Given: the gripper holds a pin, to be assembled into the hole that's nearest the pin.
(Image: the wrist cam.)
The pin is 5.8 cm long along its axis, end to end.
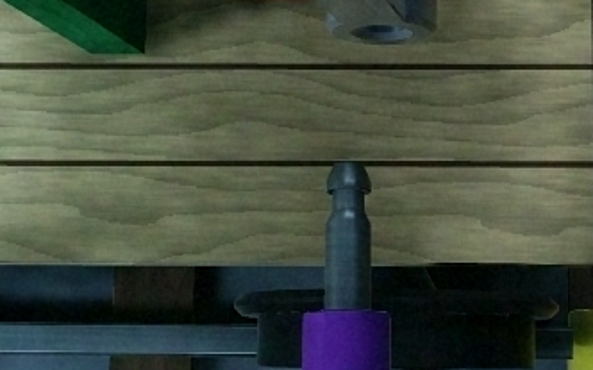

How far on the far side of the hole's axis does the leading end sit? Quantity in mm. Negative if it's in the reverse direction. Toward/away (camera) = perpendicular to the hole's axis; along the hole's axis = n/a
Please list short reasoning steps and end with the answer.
Leading end at (348, 164), hole at (381, 32)
Gap along the axis ≈ 18.1 mm
Pushed straight in, it lands at (350, 31)
Its miss has a component of 0.5 px nearer to the camera
Scale that way ≈ 1.74 px/mm
Offset = 0.5 / 1.74 = 0.3 mm
So: -0.3

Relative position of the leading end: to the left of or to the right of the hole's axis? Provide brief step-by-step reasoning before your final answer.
Leading end at (348, 164), hole at (381, 32)
Gap along the axis ≈ 18.1 mm
Pushed straight in, it lands at (350, 31)
Its miss has a component of 30.7 px to the left
Scale that way ≈ 7.43 px/mm
Offset = 30.7 / 7.43 = 4.1 mm
So: left

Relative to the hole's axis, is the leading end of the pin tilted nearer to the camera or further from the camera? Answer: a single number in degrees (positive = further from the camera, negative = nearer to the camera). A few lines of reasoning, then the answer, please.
If it were straight, the pin would be seen about 82° from end-on
It's seen about 77° from end-on
Its tail end leans 82 - 77 = 5° nearer to the camera, so its leading end points further from the camera
So: 5

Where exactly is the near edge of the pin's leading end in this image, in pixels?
(348, 160)

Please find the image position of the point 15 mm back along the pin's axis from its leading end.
(347, 277)

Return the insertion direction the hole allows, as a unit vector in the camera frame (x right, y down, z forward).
[0.00, -0.99, 0.15]

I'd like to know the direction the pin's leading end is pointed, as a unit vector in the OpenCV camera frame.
[-0.01, -0.97, 0.24]

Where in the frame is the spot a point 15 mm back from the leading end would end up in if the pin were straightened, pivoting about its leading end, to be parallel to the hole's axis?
(347, 278)
